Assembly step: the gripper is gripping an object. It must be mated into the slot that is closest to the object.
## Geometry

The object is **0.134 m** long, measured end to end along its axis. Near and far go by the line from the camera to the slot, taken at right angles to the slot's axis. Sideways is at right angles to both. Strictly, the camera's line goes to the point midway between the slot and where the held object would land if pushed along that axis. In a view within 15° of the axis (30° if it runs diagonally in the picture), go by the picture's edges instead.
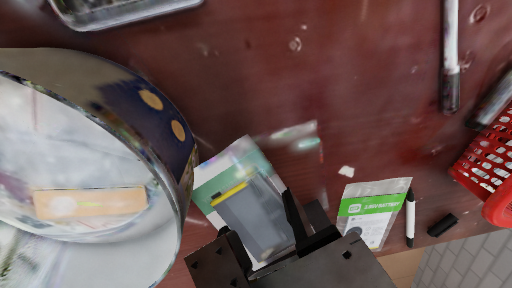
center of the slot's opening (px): [282, 264]
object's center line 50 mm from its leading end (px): [260, 221]
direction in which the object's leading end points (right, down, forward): [0.57, 0.80, 0.19]
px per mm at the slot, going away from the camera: 0.9
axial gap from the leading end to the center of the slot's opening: 6.3 mm
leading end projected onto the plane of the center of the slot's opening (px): [288, 257]

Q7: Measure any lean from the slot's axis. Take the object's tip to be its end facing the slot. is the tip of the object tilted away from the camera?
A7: no

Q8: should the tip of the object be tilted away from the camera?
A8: yes

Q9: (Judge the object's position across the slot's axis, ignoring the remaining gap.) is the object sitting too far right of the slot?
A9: yes
